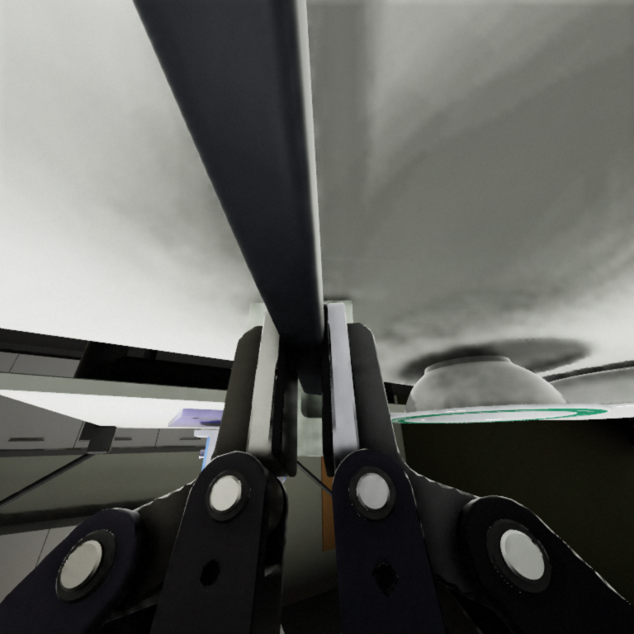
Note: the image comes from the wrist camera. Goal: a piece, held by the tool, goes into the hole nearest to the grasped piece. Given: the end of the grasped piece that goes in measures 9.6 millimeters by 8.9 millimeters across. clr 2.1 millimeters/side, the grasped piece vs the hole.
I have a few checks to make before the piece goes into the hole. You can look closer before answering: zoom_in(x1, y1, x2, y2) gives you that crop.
zoom_in(260, 340, 360, 440)
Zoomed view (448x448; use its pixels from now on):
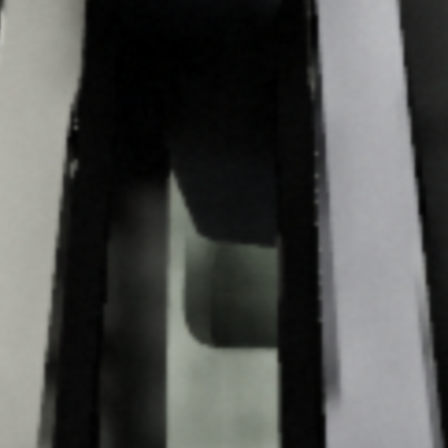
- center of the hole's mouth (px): (256, 274)
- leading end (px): (248, 198)
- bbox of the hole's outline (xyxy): [182, 202, 330, 350]
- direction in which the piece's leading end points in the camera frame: [0.07, 0.53, 0.85]
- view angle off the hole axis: 9°
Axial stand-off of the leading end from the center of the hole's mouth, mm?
Can't tell exactly when looking along the axis: about 0 to 12 mm. A look from the side would help.
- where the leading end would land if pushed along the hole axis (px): (258, 218)
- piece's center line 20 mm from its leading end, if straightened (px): (222, 142)
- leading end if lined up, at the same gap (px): (246, 258)
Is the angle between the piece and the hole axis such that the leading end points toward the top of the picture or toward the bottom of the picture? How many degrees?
down, 5°
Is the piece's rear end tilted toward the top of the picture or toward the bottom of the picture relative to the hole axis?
up
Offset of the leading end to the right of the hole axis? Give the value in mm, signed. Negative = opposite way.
0.2
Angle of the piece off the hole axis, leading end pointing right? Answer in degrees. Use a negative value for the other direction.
-1
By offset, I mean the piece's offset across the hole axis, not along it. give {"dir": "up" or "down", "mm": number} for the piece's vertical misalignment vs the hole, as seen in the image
{"dir": "up", "mm": 5.0}
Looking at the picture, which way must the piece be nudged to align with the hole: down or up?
Down
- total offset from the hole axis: 5.1 mm
